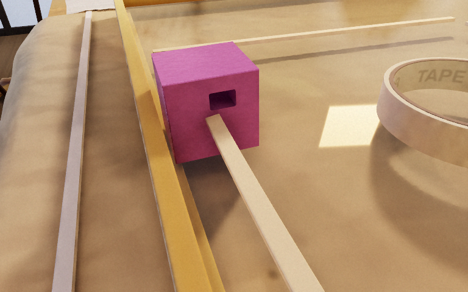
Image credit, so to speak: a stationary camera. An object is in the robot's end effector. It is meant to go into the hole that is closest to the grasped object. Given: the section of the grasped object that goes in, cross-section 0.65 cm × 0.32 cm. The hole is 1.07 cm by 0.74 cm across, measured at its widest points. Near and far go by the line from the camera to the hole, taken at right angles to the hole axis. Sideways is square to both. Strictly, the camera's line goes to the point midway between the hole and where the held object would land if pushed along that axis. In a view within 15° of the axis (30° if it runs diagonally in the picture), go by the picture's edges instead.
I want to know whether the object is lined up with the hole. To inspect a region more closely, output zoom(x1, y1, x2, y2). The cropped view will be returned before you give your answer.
zoom(140, 50, 260, 170)
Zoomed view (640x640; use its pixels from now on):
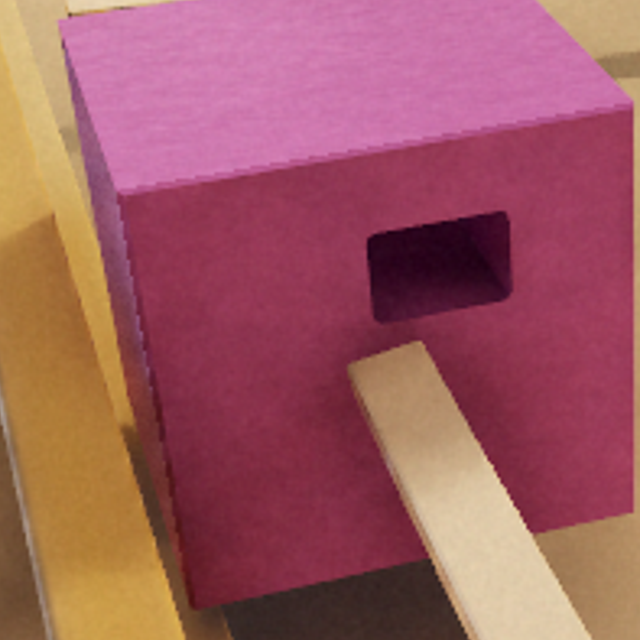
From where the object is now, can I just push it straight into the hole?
No. Swing the object's tail end 2° away from the camera, pivoting on its leading end. Roll it 9° clockwise, as seen from its tail end. Move the object 7 mm right and 4 mm toward the camera. Then slide it straight in.
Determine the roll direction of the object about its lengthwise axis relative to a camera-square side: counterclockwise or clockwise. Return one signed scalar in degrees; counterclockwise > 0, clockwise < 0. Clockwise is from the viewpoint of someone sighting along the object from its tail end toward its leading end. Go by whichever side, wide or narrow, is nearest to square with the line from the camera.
-13
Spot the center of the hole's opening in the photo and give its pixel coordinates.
(440, 268)
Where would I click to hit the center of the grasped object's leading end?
(388, 369)
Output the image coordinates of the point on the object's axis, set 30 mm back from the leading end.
(521, 588)
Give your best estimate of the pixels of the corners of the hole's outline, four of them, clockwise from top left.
(365, 235), (509, 209), (512, 299), (373, 326)
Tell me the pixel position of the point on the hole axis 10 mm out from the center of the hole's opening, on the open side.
(481, 332)
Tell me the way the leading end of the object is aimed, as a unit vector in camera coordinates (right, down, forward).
[-0.32, -0.50, 0.80]
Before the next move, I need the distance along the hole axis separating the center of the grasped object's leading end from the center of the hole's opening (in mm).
2 mm
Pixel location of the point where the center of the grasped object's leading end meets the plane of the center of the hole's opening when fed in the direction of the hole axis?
(381, 357)
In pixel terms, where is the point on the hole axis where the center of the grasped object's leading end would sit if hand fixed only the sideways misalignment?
(448, 279)
